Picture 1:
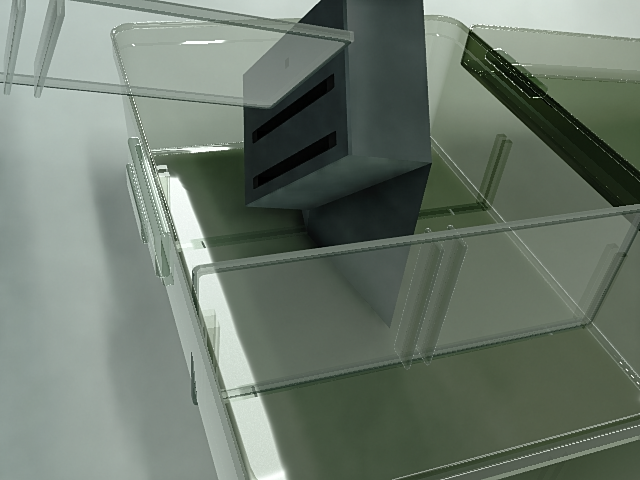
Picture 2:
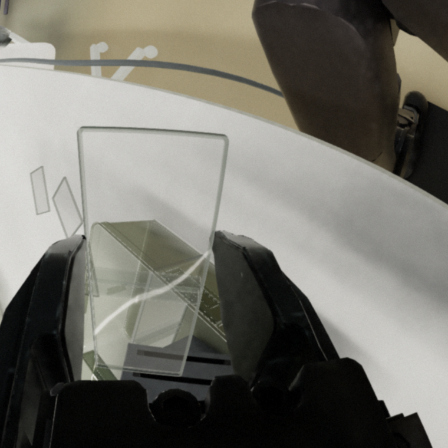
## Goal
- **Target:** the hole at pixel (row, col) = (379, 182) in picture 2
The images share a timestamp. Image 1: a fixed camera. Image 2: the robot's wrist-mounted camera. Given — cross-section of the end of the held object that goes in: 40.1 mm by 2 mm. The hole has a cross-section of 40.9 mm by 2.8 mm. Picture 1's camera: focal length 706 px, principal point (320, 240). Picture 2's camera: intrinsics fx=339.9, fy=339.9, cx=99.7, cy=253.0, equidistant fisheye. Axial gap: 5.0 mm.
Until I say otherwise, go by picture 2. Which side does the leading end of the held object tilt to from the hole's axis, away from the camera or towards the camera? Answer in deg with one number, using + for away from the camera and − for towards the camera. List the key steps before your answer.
Leading end at (138, 370)
50 mm back along its center line: (144, 294)
If it were straight, that would be at (144, 297)
The difference has a component of 2.5 px away from the camera
At about 2.06 px/mm, that's 2.5 / 2.06 = 1.2 mm
Its rear end leans asin(1.2 / 50) = 1° that way, so its leading end points towards the camera
Answer: -1

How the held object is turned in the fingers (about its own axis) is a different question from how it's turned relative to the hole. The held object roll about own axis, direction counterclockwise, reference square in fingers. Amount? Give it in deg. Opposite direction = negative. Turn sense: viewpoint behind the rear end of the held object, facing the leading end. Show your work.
Across its leading end, its midline runs from (95, 365) to (181, 375)
Square in the fingers, that would run from (95, 370) to (181, 369)
So it's rolled about 9° clockwise
Answer: -9

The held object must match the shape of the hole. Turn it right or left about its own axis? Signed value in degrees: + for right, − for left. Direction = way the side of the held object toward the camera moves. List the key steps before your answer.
Across its leading end, its midline runs from (95, 365) to (181, 375)
Matched to the hole, that would run from (96, 364) to (181, 376)
So it's rolled about 2° right
Answer: -2
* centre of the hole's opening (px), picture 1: (288, 112)
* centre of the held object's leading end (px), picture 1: (307, 75)
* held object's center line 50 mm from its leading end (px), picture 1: (57, 43)
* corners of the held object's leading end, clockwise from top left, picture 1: (270, 101), (353, 31), (354, 41), (270, 110)
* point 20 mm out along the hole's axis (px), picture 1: (208, 103)
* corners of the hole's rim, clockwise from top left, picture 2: (140, 371), (224, 381), (224, 386), (139, 376)
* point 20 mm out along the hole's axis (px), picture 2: (189, 356)
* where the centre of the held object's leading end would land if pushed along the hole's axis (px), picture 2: (137, 376)
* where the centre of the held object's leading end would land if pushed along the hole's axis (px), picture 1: (328, 78)

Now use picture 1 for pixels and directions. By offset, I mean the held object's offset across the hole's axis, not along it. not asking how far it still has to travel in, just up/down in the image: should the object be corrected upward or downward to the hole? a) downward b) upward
a
